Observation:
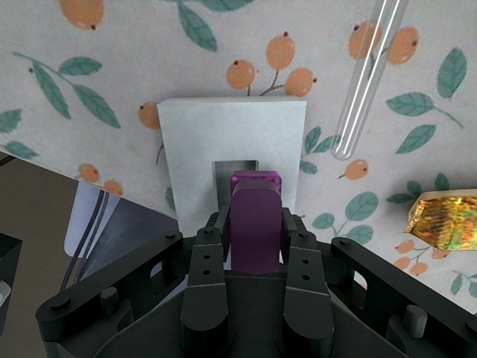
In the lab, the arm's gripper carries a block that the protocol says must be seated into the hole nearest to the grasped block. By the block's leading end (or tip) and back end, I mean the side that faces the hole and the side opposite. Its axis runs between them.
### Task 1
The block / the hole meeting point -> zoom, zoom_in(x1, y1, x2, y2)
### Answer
zoom_in(150, 130, 330, 310)
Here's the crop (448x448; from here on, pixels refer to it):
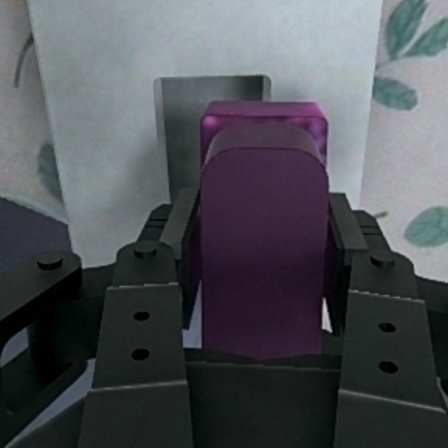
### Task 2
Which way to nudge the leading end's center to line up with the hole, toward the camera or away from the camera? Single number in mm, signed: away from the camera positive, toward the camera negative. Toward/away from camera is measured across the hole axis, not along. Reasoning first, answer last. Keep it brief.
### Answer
Leading end at (261, 204), hole at (214, 171)
Gap along the axis ≈ 14.5 mm
Pushed straight in, it lands at (257, 178)
Its miss has a component of 10.5 px away from the camera
Scale that way ≈ 2.62 px/mm
Offset = 10.5 / 2.62 = 4.0 mm
Final answer: -4.0
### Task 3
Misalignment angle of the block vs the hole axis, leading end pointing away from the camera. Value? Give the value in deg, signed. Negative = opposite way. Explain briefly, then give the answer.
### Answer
Leading end at (261, 204)
30 mm back along its center line: (261, 251)
If it were straight, that would be at (271, 274)
The difference has a component of 21.5 px toward the camera
At about 3.09 px/mm, that's 21.5 / 3.09 = 7.0 mm
Its back end leans asin(7.0 / 30) = 13° that way, so its leading end points away from the camera
Final answer: +13
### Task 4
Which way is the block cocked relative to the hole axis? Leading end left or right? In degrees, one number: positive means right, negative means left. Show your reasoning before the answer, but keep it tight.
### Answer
Leading end at (261, 204)
30 mm back along its center line: (261, 251)
If it were straight, that would be at (271, 274)
The difference has a component of 8.1 px left
At about 4.03 px/mm, that's 8.1 / 4.03 = 2.0 mm
Its back end leans asin(2.0 / 30) = 4° that way, so its leading end points right
Final answer: +4
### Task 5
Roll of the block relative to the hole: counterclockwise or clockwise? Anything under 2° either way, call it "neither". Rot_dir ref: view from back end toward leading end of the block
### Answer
neither
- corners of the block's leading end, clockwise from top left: (206, 100), (320, 101), (311, 301), (207, 297)
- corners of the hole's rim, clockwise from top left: (152, 77), (271, 74), (267, 250), (166, 253)
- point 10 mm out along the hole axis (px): (214, 189)
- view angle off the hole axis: 32°
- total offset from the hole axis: 14.1 mm
